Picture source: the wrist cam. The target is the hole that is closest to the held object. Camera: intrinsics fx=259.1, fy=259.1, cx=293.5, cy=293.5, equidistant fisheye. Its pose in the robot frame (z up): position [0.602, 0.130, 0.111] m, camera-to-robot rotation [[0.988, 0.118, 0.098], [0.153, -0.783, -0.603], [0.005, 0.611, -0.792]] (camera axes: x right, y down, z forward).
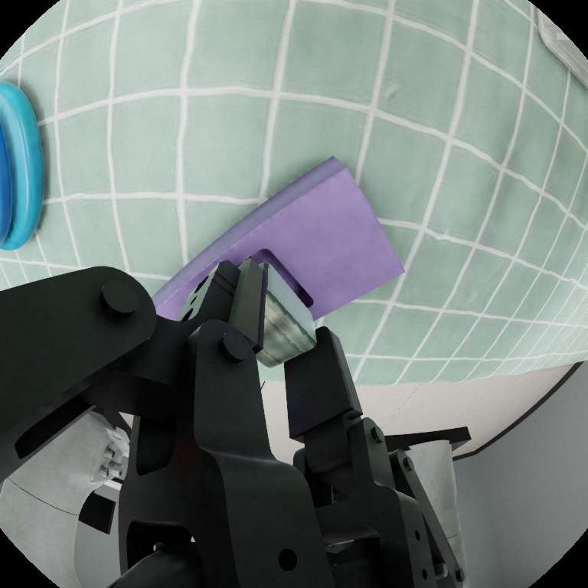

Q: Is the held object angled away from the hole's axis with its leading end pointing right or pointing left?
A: Left
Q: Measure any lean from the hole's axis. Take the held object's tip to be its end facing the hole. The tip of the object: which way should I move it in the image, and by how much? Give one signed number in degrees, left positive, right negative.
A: -3°
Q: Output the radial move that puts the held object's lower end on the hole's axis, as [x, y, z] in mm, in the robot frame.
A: [-0.3, 2.0, 0.0]
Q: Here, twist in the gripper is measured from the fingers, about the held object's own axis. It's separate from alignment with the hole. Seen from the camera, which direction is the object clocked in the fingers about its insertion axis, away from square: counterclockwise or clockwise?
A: clockwise
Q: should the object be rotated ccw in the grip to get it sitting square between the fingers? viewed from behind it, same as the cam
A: yes
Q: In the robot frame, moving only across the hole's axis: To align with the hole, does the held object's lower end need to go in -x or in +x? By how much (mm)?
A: 0 mm
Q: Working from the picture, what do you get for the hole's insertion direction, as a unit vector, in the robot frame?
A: [0.00, 0.00, -1.00]
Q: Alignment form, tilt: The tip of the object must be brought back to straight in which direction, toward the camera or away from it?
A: The tip must be brought back 3° toward the camera.
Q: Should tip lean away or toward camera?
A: toward
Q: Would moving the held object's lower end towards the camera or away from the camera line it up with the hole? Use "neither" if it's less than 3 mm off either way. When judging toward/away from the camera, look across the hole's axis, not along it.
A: neither
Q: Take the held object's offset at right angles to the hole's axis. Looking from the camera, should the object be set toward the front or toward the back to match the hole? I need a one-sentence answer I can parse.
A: It should be set toward the front.
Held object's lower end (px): [268, 301]
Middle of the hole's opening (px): [268, 291]
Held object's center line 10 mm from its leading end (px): [267, 318]
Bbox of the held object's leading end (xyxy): [220, 257, 313, 337]
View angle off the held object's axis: 36°
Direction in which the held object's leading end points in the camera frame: [-0.06, -0.57, 0.82]
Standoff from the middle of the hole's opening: 4 mm
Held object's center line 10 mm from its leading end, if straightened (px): [266, 319]
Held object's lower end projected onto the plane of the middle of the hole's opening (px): [268, 295]
